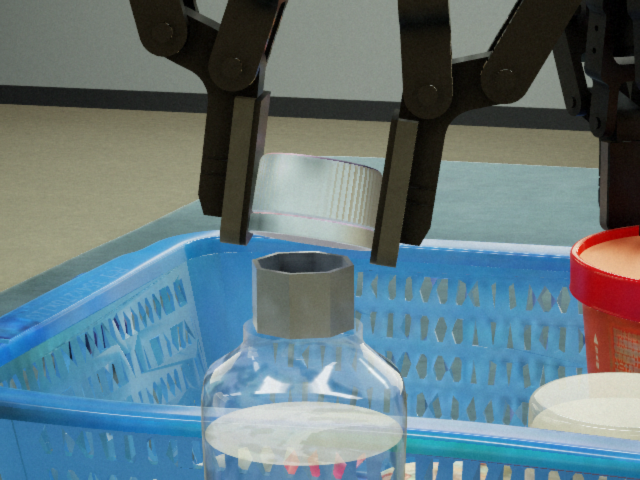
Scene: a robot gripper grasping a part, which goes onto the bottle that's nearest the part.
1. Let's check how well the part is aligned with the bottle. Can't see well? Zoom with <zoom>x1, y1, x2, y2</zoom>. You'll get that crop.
<zoom>210, 130, 430, 350</zoom>
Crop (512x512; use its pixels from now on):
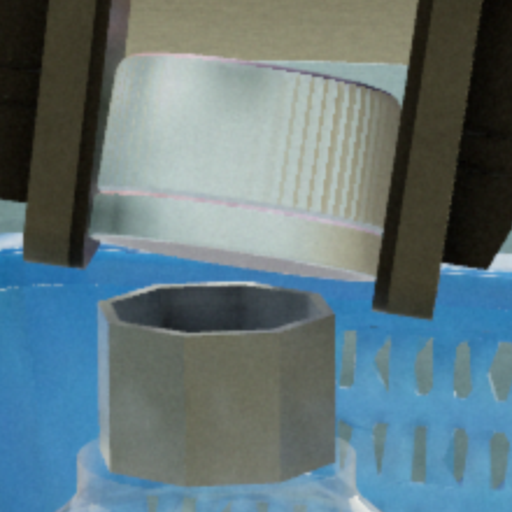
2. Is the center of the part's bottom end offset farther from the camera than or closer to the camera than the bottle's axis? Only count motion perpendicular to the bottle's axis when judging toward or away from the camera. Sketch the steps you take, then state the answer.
Lower end at (233, 258), bottle at (215, 307)
Gap along the axis ≈ 6.8 mm
Pushed straight on, it lands at (234, 319)
Its miss has a component of 12.1 px closer to the camera
Scale that way ≈ 2.09 px/mm
Offset = 12.1 / 2.09 = 5.8 mm
=> closer
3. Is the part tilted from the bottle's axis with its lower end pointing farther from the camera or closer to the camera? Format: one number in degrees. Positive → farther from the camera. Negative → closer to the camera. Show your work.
If it were straight, the part would be seen about 77° from end-on
It's seen about 93° from end-on
Its upper end leans 93 - 77 = 16° farther from the camera, so its lower end points closer to the camera
=> -16
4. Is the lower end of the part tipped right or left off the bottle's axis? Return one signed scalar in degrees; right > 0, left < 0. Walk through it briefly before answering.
Lower end at (233, 258)
20 mm back along its center line: (261, 78)
If it were straight, that would be at (232, 77)
The difference has a component of 29.1 px right
At about 9.22 px/mm, that's 29.1 / 9.22 = 3.2 mm
Its upper end leans asin(3.2 / 20) = 9° that way, so its lower end points left
=> -9
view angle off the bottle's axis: 77°
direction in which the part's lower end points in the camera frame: [-0.15, 0.99, -0.06]
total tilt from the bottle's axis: 18°
